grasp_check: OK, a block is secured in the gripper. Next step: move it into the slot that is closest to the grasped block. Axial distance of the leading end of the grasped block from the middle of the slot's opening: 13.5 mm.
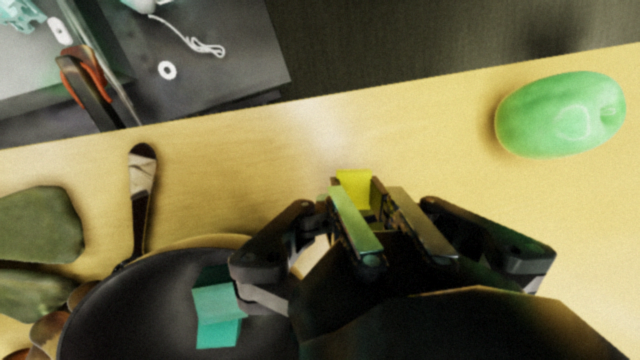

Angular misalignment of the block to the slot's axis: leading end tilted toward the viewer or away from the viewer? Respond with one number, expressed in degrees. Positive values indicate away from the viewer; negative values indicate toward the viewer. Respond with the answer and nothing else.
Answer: -5

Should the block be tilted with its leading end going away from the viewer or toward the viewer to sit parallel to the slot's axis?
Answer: away

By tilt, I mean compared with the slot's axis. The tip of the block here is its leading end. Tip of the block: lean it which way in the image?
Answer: Right

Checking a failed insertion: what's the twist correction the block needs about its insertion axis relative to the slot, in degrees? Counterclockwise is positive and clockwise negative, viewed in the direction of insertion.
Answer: 11°

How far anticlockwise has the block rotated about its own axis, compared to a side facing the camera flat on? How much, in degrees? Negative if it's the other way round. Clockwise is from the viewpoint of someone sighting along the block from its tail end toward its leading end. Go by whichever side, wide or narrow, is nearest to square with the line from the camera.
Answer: 6

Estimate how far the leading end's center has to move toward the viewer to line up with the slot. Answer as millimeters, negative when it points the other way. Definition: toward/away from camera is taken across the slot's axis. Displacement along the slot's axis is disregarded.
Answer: -3.1

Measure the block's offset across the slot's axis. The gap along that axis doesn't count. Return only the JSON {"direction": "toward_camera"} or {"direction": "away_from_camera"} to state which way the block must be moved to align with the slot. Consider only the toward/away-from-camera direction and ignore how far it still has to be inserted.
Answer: {"direction": "away_from_camera"}

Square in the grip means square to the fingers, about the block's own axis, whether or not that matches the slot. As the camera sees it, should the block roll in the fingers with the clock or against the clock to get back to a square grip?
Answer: against the clock

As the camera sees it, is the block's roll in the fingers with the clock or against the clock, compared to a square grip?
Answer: with the clock

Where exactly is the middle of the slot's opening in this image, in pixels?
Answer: (373, 218)

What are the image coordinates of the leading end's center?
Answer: (352, 207)

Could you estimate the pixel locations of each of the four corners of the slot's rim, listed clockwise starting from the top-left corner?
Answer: (355, 219), (386, 212), (392, 217), (359, 225)

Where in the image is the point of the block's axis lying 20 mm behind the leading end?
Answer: (352, 184)

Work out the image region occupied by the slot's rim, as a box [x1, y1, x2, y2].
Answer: [355, 212, 392, 225]

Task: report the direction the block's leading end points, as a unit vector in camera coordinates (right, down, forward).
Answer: [0.01, 0.98, 0.20]

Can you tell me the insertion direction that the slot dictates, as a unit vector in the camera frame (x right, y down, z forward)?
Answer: [0.18, 0.95, 0.25]

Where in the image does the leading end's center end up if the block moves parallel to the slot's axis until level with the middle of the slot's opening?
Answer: (354, 221)

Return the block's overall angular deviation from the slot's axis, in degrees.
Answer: 10 deg
